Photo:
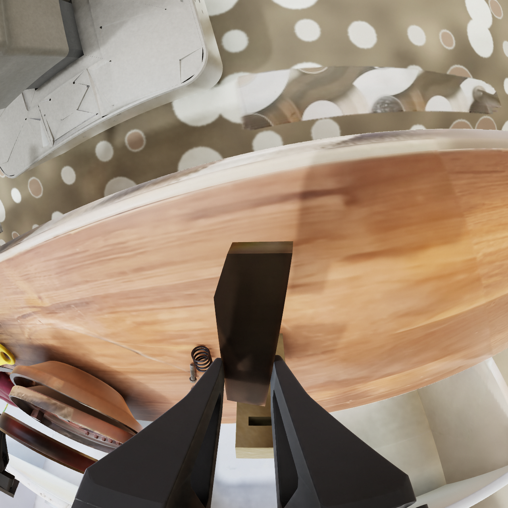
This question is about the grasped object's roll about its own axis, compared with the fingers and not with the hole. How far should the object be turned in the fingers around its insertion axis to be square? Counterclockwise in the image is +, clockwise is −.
8°
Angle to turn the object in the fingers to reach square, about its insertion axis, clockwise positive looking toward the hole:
-8°
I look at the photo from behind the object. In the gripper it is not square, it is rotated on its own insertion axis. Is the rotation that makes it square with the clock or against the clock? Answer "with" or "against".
against
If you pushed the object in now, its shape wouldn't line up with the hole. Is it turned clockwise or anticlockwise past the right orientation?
It's turned clockwise past it.
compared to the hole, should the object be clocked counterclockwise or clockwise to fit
counterclockwise
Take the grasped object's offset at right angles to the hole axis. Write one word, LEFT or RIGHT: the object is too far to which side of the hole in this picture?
LEFT
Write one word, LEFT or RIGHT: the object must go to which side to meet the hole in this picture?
RIGHT
